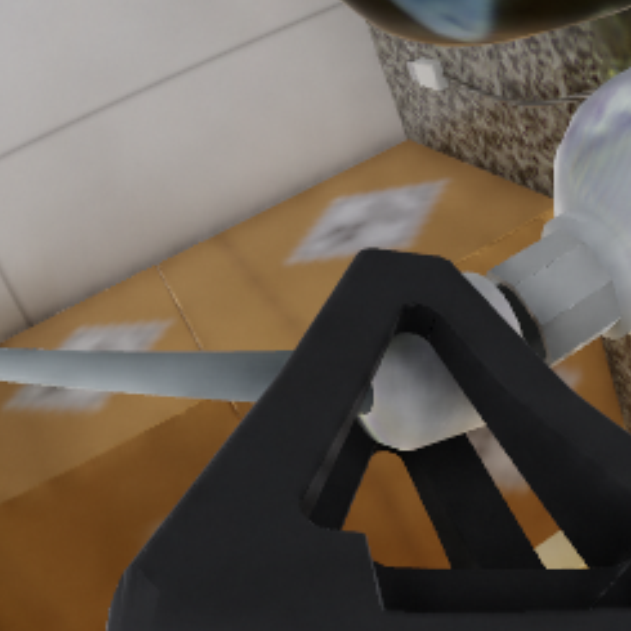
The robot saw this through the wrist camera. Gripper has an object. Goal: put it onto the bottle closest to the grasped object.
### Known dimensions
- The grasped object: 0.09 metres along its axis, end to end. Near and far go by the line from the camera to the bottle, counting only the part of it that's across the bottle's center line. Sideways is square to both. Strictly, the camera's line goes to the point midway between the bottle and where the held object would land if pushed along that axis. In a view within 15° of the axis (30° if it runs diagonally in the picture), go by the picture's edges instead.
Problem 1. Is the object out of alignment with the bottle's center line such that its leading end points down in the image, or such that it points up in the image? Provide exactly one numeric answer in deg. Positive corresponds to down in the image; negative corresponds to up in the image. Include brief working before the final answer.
Leading end at (479, 346)
50 mm back along its center line: (186, 424)
If it were straight, that would be at (209, 500)
The difference has a component of 74.0 px up in the image
At about 6.87 px/mm, that's 74.0 / 6.87 = 10.8 mm
Its back end leans asin(10.8 / 50) = 12° that way, so its leading end points down in the image
Final answer: 12
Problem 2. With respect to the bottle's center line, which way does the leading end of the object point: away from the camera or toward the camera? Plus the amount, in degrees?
away, 17 deg
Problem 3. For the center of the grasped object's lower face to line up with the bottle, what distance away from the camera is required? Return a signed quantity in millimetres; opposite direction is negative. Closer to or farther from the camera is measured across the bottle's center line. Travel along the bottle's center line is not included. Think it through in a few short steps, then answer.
Leading end at (479, 346), bottle at (515, 323)
Gap along the axis ≈ 7.4 mm
Pushed straight on, it lands at (516, 324)
Its miss has a component of 0.4 px toward the camera
Scale that way ≈ 1.98 px/mm
Offset = 0.4 / 1.98 = 0.2 mm
Final answer: 0.2
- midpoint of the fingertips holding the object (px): (394, 318)
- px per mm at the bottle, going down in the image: 6.0
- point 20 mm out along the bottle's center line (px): (414, 384)
